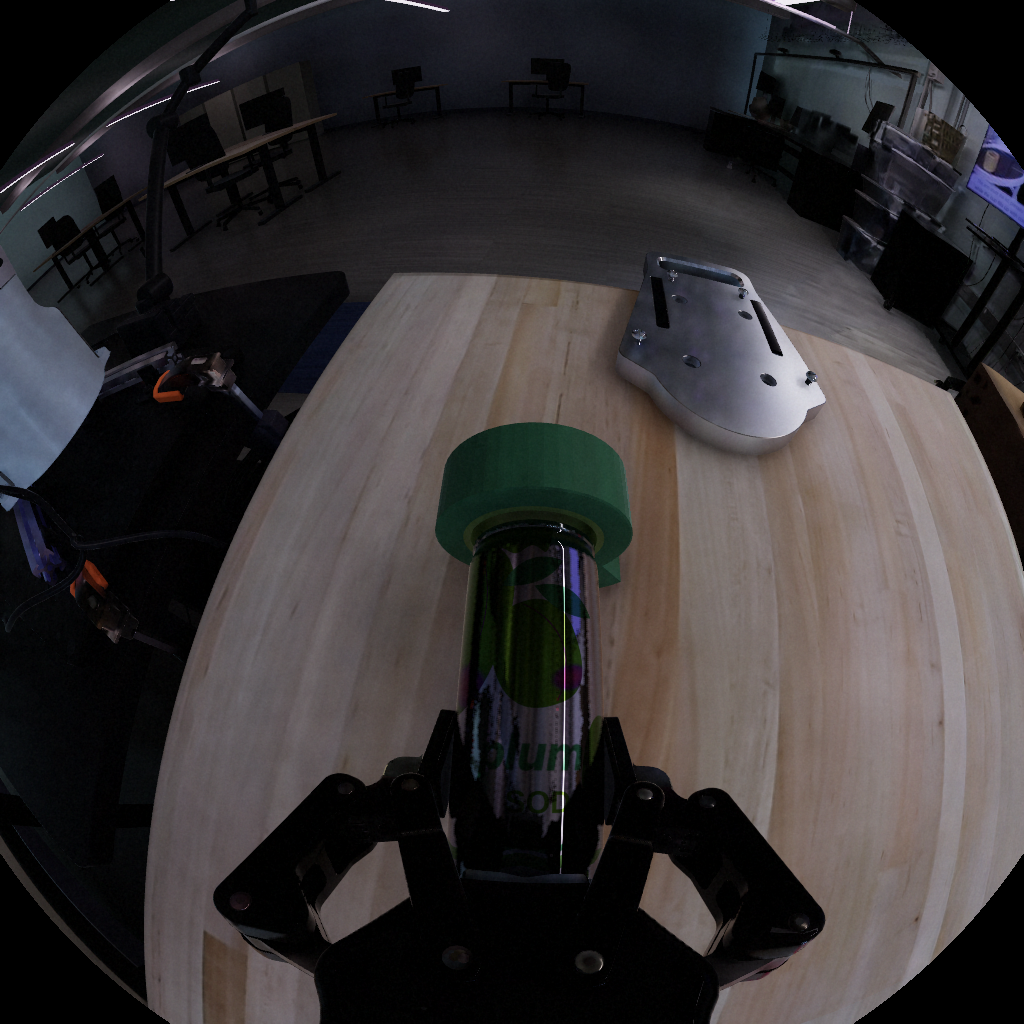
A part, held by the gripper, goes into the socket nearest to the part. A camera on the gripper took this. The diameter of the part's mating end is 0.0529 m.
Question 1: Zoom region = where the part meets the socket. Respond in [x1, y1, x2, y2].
[270, 480, 750, 960]
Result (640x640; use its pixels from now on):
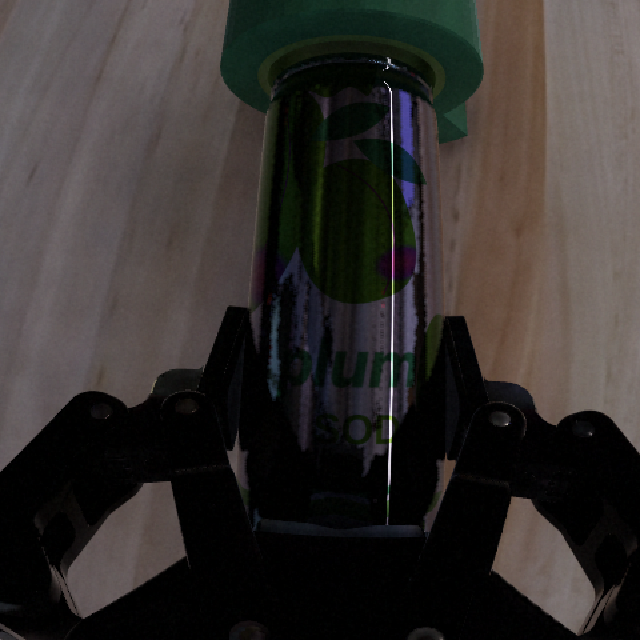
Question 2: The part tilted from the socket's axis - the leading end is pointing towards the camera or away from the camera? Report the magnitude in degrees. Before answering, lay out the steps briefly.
If it were straight, the part would be seen about 65° from end-on
It's seen about 60° from end-on
Its rear end leans 65 - 60 = 5° towards the camera, so its leading end points away from the camera
So: Away, 5°
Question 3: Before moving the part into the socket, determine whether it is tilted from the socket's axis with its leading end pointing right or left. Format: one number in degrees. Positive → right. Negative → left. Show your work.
Leading end at (351, 96)
50 mm back along its center line: (348, 250)
If it were straight, that would be at (347, 253)
The difference has a component of 0.8 px right
At about 3.54 px/mm, that's 0.8 / 3.54 = 0.2 mm
Its rear end leans asin(0.2 / 50) = 0° that way
So: 0
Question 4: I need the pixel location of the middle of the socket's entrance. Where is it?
(351, 83)
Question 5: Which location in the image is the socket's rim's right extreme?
(435, 84)
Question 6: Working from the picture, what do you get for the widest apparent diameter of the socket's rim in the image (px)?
169 px
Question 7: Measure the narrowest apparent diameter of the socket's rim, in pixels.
75 px
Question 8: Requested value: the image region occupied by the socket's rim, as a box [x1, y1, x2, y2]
[267, 40, 435, 115]
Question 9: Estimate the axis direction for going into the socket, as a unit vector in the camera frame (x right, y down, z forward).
[0.04, -0.86, 0.50]
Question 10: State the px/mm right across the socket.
3.1
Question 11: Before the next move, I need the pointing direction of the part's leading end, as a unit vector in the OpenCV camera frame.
[0.04, -0.82, 0.57]
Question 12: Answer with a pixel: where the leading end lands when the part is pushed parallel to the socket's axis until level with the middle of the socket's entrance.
(352, 83)
